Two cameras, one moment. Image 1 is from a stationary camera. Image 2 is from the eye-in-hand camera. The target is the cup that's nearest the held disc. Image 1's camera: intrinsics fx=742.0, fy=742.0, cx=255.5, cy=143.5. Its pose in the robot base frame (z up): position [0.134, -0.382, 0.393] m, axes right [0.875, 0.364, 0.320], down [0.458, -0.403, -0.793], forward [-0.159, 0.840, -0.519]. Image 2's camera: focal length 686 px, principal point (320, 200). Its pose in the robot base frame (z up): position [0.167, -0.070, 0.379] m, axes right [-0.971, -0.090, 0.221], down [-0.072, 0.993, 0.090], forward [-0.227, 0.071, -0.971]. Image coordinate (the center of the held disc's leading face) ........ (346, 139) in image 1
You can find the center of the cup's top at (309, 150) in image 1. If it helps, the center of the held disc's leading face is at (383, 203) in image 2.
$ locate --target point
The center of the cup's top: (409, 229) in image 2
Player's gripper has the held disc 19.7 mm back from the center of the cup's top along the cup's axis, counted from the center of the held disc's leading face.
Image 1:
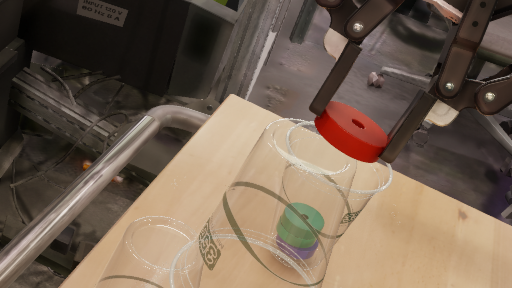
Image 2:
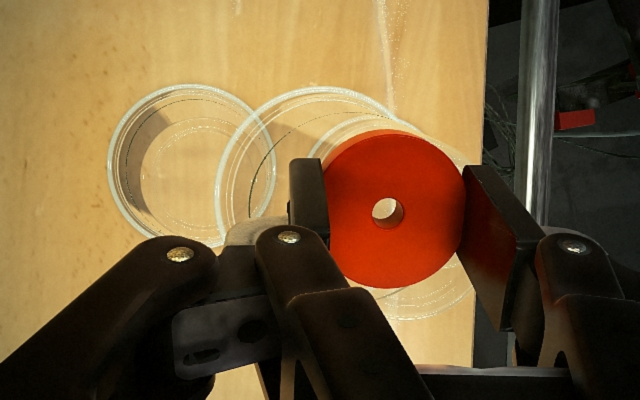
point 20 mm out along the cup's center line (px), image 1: (324, 119)
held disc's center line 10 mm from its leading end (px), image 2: (390, 213)
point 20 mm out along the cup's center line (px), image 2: (437, 239)
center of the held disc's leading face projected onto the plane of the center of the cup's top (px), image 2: (361, 196)
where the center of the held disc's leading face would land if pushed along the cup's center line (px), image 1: (331, 170)
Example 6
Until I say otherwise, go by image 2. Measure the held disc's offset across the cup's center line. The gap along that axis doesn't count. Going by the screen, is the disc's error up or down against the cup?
The error is up on the screen.
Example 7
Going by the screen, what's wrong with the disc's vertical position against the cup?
It's high
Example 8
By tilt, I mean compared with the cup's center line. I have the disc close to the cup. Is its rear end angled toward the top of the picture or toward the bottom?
Bottom
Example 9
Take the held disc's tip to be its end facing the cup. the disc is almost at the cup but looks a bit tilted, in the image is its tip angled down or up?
its tip is angled up.
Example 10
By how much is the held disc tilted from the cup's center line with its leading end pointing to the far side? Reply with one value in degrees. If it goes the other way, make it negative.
5
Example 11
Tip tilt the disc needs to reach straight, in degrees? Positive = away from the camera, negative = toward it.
-5°
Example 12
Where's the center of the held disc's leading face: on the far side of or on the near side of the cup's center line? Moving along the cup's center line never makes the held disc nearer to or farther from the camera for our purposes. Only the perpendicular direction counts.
near side
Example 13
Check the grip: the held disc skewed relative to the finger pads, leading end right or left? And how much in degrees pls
0°
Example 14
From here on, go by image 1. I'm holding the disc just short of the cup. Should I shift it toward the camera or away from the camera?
I should shift it away from the camera.
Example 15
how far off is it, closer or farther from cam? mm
closer, 9 mm
